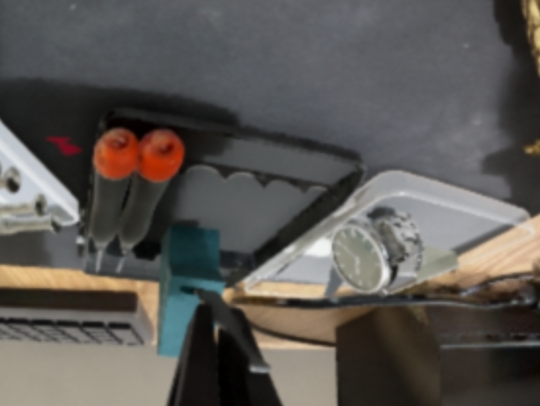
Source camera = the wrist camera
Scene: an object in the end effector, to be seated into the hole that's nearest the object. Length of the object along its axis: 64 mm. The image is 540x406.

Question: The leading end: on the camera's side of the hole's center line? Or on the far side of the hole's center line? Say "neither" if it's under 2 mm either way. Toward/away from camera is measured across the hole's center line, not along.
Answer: Camera's side
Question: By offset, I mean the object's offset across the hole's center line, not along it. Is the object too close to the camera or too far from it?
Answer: Too close
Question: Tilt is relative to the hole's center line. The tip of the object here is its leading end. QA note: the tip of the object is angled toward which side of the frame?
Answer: Left
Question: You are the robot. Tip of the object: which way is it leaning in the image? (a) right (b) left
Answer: b
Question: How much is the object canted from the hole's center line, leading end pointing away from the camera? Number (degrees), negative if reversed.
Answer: 5
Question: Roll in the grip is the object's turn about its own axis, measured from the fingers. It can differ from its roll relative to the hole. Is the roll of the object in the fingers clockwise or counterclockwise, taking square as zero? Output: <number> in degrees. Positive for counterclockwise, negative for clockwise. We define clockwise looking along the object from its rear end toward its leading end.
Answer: 0
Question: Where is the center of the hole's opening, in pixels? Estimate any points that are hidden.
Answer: (191, 291)
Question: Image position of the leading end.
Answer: (205, 291)
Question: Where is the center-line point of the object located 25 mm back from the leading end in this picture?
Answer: (220, 312)
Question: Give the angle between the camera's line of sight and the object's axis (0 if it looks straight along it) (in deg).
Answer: 15
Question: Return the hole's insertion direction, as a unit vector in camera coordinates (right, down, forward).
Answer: [-0.18, -0.29, 0.94]
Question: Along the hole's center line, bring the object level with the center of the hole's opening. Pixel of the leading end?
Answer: (200, 277)
